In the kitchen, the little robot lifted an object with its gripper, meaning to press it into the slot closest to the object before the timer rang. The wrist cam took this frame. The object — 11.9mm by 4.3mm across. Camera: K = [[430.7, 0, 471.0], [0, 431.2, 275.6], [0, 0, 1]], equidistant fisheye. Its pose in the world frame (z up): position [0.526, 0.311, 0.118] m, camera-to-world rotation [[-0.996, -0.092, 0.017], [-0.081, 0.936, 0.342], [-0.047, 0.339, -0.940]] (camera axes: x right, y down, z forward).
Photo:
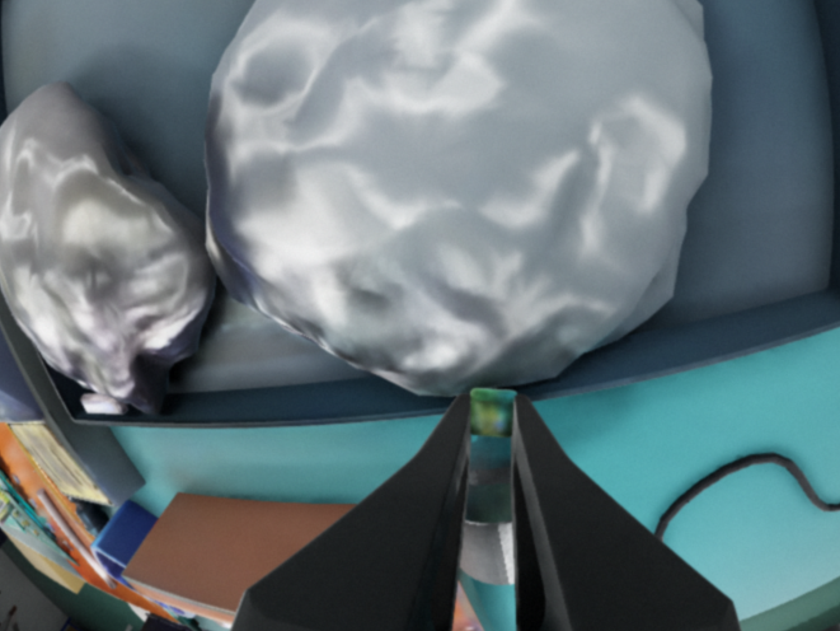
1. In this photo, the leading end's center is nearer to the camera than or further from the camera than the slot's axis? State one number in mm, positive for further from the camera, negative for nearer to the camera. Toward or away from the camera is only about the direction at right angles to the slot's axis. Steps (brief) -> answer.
Leading end at [490, 433], slot at [493, 476]
Gap along the axis ≈ 12.5 mm
Pushed straight in, it lands at [496, 466]
Its miss has a component of 9.1 px further from the camera
Scale that way ≈ 2.51 px/mm
Offset = 9.1 / 2.51 = 3.6 mm
=> +3.6
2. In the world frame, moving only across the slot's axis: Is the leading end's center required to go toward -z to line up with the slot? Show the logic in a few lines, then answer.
Move to the right ≈ -1.2 mm, along [-0.97, -0.23, -0.12]
Move further from the camera ≈ -3.6 mm, along [0.12, 0.03, -0.99]
z: -1.2 × -0.12 + -3.6 × -0.99 = 3.7 mm
=> No
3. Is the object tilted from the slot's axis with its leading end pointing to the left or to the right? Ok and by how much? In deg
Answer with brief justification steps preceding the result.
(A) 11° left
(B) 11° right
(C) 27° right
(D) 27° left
Leading end at [490, 433]
10 mm back along its center line: [493, 403]
If it were straight, that would be at [485, 403]
The difference has a component of 7.7 px to the right
At about 4.03 px/mm, that's 7.7 / 4.03 = 1.9 mm
Its tail end leans asin(1.9 / 10) = 11° that way, so its leading end points to the left
=> A
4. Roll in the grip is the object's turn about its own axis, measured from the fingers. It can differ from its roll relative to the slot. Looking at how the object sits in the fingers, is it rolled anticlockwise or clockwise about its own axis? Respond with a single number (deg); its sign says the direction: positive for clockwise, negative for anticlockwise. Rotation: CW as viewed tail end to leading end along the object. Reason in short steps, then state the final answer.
Across its leading end, its midline runs from [467, 431] to [513, 434]
Square in the fingers, that would run from [467, 432] to [513, 434]
So it's rolled about 1° clockwise
=> +1
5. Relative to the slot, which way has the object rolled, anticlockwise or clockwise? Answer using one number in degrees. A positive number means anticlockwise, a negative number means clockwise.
-1
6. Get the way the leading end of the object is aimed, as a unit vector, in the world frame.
[-0.04, 1.00, 0.00]
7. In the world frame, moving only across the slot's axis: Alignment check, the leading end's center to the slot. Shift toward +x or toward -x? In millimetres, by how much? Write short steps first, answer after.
Move to the right ≈ -1.2 mm, along [-0.97, -0.23, -0.12]
Move further from the camera ≈ -3.6 mm, along [0.12, 0.03, -0.99]
x: -1.2 × -0.97 + -3.6 × 0.12 = 0.7 mm
=> 0.7 mm +x
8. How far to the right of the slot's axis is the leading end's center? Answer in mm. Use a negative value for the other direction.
+1.2
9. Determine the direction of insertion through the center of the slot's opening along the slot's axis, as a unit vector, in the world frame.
[-0.23, 0.97, 0.00]
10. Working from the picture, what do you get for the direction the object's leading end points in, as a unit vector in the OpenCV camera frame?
[-0.04, 0.94, 0.34]
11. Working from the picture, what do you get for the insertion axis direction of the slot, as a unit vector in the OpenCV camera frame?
[0.15, 0.93, 0.33]
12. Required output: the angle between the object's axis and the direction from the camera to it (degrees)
49
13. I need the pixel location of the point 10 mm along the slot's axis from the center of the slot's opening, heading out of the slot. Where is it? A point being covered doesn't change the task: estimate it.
[488, 450]
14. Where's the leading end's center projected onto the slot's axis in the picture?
[487, 443]
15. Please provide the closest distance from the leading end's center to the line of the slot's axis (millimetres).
3.8
